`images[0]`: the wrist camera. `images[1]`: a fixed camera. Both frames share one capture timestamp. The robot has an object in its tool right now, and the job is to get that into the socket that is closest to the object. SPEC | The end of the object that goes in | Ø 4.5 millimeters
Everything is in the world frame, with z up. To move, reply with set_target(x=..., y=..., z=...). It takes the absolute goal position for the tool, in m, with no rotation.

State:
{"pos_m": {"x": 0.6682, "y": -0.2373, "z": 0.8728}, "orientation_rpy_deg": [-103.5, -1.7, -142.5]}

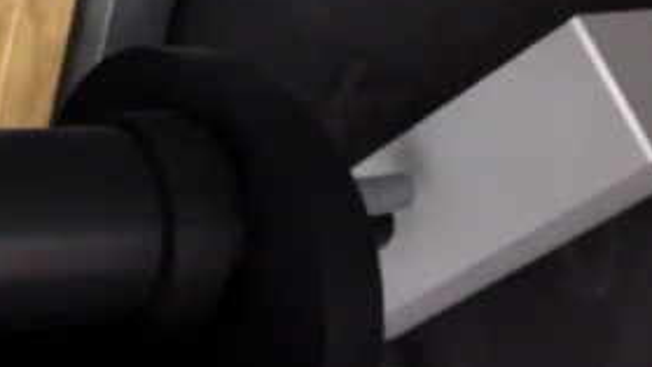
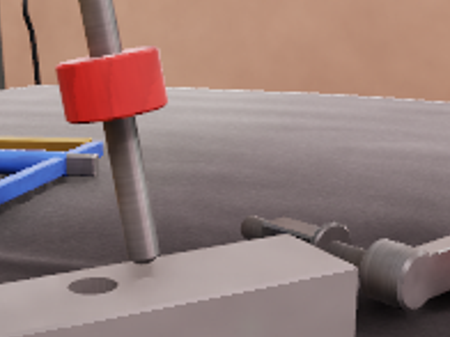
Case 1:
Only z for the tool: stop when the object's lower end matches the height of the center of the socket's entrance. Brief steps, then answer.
Now at {"x": 0.6682, "y": -0.2373, "z": 0.8728}
Move by {"x": 0.0000, "y": 0.0000, "z": -0.0020}
x: 0.6682 + 0.0000 = 0.6682
y: -0.2373 + 0.0000 = -0.2373
z: 0.8728 - 0.0020 = 0.8708
So: set_target(x=0.6682, y=-0.2373, z=0.8708)
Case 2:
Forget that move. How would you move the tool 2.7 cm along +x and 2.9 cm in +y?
set_target(x=0.6952, y=-0.2083, z=0.8728)
